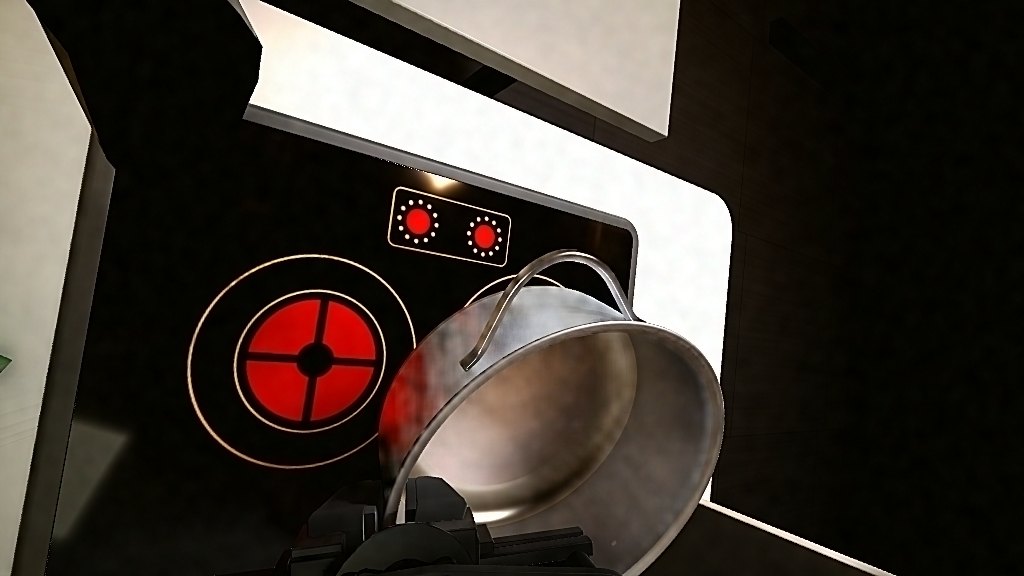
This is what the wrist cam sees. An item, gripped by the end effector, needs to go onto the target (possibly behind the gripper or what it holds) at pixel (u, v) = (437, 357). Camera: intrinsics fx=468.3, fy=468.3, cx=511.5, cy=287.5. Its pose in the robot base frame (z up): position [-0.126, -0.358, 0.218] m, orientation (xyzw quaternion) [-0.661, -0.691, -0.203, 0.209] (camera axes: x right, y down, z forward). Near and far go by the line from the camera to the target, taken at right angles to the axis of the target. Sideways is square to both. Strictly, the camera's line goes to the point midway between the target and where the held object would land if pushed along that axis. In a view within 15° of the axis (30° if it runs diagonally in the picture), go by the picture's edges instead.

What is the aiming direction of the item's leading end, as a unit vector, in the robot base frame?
[-0.35, 0.14, -0.93]

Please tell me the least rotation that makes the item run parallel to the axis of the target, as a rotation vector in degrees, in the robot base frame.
[-8, -21, 0]

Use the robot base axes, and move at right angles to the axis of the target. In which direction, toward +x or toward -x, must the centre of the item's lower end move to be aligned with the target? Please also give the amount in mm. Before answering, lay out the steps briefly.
Move toward the bottom of the picture ≈ -8.8 mm, along [0.94, -0.34, 0.00]
Move further from the camera ≈ -14.0 mm, along [0.34, 0.94, 0.00]
x: -8.8 × 0.94 + -14.0 × 0.34 = -13.0 mm
Final answer: -x, 13.0 mm

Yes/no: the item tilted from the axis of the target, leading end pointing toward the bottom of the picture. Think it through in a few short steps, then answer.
Leading end at (512, 403)
50 mm back along its center line: (571, 489)
If it were straight, that would be at (597, 435)
The difference has a component of 60.2 px toward the bottom of the picture
At about 3.19 px/mm, that's 60.2 / 3.19 = 18.9 mm
Its rear end leans asin(18.9 / 50) = 22° that way, so its leading end points toward the top of the picture
Final answer: no

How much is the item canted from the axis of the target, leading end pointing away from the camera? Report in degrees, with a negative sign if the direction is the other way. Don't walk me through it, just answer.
1

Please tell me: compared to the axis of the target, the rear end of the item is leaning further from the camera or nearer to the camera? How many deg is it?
nearer, 1°

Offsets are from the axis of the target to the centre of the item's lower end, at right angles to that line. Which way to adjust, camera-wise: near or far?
Near.

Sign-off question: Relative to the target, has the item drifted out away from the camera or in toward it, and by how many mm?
Out away from the camera, 14.0 mm

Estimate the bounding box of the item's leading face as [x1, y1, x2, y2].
[393, 294, 611, 499]

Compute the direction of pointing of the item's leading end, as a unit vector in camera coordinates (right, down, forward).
[-0.38, -0.35, 0.86]

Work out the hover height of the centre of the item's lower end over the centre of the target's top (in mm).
52.7 mm

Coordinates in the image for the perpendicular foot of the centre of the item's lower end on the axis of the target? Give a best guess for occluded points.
(492, 374)

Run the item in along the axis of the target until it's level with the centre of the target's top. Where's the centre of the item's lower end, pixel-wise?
(454, 382)
